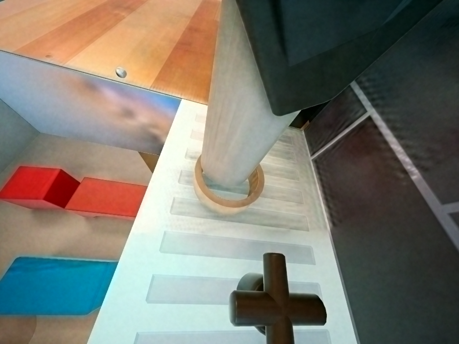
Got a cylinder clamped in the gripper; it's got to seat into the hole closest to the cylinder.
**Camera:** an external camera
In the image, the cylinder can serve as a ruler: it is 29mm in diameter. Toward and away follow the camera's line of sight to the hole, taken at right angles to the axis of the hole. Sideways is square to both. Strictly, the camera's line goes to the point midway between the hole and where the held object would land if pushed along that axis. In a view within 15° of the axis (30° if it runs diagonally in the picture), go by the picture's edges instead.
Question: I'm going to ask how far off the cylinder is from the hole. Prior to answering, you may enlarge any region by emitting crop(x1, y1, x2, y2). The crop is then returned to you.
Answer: crop(160, 70, 330, 240)
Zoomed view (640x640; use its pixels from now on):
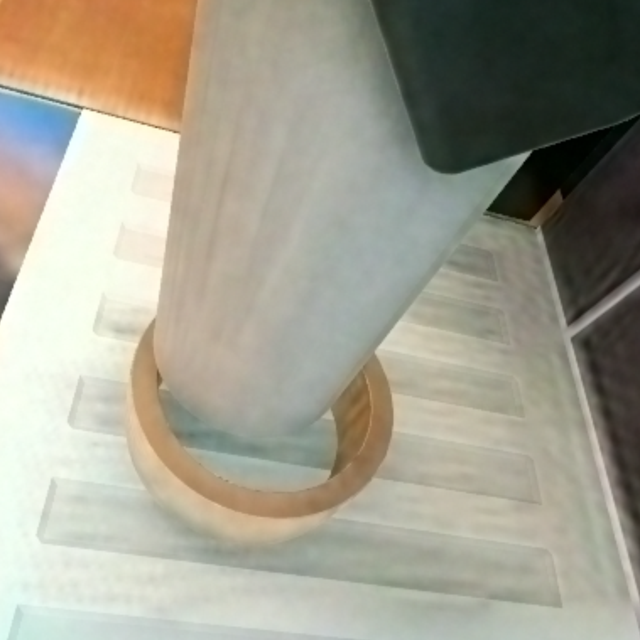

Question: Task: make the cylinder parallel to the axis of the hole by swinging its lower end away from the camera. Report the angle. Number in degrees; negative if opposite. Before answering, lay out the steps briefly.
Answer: If it were straight, the cylinder would be seen about 36° from end-on
It's seen about 35° from end-on
Its back end leans 36 - 35 = 1° closer to the camera, so its lower end points farther from the camera
Answer: -1

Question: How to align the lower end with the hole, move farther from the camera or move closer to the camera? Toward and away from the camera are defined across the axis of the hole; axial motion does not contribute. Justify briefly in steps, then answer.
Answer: Lower end at (251, 349), hole at (269, 385)
Gap along the axis ≈ 1.9 mm
Pushed straight in, it lands at (248, 355)
Its miss has a component of 17.9 px farther from the camera
Scale that way ≈ 5.5 px/mm
Offset = 17.9 / 5.5 = 3.3 mm
Answer: Closer

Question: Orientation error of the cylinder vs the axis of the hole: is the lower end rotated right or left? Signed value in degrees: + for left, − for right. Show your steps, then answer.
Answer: Lower end at (251, 349)
30 mm back along its center line: (316, 197)
If it were straight, that would be at (319, 195)
The difference has a component of 2.2 px left
At about 9.64 px/mm, that's 2.2 / 9.64 = 0.2 mm
Its back end leans asin(0.2 / 30) = 0° that way
Answer: 0

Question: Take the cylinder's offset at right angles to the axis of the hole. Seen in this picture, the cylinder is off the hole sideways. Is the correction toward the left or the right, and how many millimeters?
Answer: Toward the right, 4.7 mm

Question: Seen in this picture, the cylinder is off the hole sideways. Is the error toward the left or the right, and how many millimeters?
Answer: Toward the left, 4.7 mm

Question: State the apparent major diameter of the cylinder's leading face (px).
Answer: 195 px

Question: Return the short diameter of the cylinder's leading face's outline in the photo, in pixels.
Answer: 160 px

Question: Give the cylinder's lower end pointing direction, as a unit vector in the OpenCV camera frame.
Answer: [-0.24, 0.47, 0.85]

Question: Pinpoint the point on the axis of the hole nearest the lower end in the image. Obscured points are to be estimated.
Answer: (272, 379)
